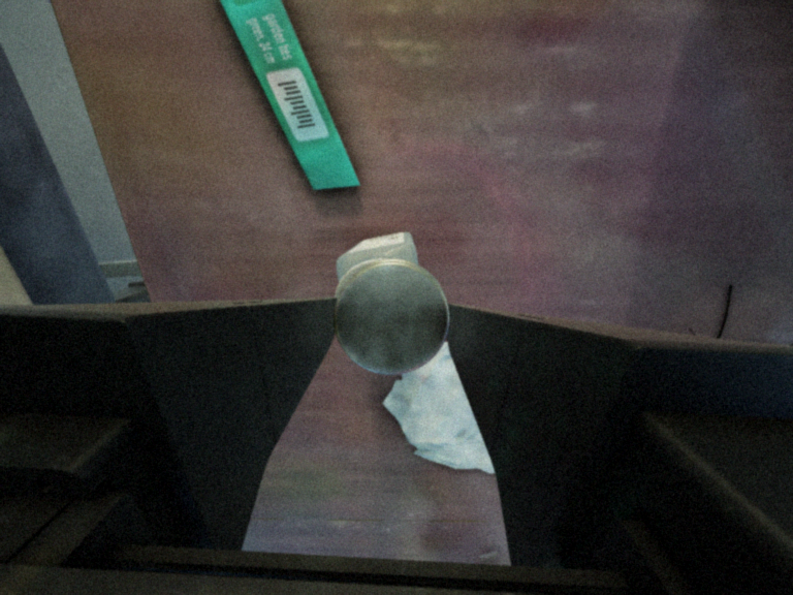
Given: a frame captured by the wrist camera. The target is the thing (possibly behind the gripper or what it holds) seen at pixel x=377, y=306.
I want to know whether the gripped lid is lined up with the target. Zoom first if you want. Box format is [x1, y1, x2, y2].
[300, 200, 520, 420]
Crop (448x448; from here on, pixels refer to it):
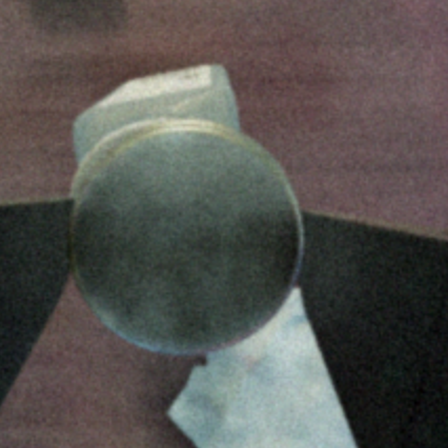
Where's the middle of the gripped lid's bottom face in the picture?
(186, 231)
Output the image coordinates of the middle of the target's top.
(157, 215)
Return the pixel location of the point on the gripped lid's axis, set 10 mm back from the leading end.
(186, 244)
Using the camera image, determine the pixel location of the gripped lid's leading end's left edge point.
(75, 211)
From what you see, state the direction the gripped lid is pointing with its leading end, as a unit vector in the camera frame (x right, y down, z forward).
[0.00, -0.17, 0.99]
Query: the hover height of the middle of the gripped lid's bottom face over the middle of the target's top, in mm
9.2 mm
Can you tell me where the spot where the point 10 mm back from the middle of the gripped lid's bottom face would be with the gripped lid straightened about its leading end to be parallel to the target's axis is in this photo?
(184, 252)
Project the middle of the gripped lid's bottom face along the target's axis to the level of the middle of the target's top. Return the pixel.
(188, 215)
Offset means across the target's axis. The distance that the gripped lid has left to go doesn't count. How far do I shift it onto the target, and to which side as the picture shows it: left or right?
6.6 mm to the left
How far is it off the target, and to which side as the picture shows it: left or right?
6.6 mm to the right
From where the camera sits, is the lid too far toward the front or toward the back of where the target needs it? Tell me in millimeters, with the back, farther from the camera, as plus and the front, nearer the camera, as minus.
-1.3 mm
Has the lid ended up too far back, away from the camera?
No
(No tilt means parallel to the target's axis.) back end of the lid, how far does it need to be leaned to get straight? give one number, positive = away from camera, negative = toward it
+8.8°
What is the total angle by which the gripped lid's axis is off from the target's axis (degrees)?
8.8 degrees
